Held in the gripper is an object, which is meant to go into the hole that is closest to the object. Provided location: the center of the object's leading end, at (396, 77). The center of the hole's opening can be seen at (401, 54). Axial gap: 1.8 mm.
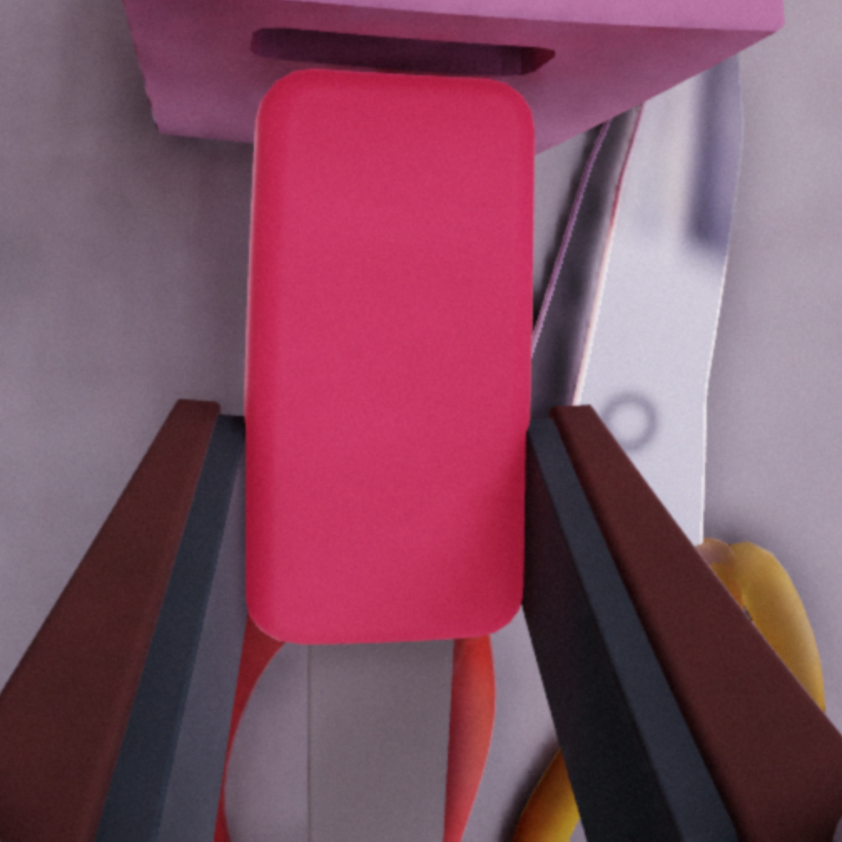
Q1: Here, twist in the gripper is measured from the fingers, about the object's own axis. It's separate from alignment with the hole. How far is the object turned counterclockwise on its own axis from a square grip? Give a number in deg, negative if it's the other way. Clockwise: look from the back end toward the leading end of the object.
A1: -9
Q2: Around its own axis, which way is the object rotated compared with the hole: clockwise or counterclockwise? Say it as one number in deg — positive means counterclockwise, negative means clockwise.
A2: -1
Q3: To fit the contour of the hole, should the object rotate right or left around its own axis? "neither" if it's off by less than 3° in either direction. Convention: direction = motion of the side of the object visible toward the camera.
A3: neither
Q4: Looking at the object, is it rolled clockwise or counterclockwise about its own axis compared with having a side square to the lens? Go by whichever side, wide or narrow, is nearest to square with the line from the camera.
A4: clockwise
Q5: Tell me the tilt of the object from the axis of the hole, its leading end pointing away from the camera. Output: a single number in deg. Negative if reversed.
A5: -6
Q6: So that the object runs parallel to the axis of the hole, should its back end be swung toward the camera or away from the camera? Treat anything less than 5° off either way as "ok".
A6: toward
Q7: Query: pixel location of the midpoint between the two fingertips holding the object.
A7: (385, 507)
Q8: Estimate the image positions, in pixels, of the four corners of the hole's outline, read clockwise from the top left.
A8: (254, 24), (565, 48), (526, 77), (248, 56)
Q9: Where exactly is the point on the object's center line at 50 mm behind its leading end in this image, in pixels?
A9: (383, 561)
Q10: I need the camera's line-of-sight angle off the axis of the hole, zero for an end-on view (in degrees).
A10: 76°
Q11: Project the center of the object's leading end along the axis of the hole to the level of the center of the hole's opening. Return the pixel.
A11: (396, 59)
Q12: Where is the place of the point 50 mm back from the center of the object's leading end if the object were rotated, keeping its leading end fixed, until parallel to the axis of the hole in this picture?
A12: (382, 576)
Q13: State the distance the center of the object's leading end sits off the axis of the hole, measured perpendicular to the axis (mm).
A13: 2.3 mm
